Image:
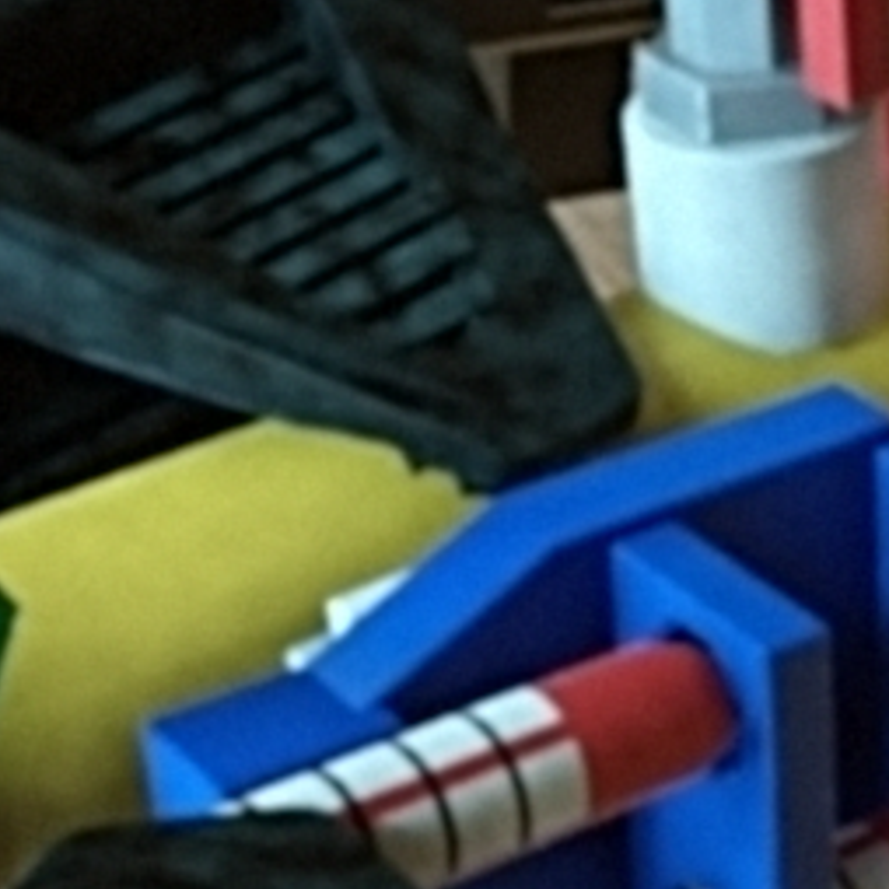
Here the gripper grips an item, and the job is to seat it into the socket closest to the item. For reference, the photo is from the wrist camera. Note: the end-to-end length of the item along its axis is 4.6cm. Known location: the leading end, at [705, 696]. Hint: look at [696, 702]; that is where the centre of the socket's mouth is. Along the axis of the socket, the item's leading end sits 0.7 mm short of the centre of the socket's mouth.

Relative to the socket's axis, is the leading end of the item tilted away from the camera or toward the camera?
Away

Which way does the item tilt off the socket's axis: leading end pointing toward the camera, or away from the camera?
Away

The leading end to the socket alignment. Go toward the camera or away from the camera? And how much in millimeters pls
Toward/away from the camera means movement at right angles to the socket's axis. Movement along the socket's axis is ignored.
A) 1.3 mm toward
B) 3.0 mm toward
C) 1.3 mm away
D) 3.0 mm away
D

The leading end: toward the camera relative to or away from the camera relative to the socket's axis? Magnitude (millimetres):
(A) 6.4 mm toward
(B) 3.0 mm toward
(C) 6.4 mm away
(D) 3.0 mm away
B

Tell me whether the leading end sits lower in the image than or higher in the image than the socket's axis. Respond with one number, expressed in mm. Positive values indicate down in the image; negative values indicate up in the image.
-0.2

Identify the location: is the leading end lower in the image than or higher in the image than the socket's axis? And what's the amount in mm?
Higher, 0.2 mm
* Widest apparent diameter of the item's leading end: 126 px
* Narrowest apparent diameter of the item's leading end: 62 px
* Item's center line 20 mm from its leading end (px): [432, 807]
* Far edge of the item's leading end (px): [676, 707]
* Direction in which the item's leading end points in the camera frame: [0.79, -0.32, 0.52]
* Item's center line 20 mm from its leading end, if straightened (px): [424, 809]
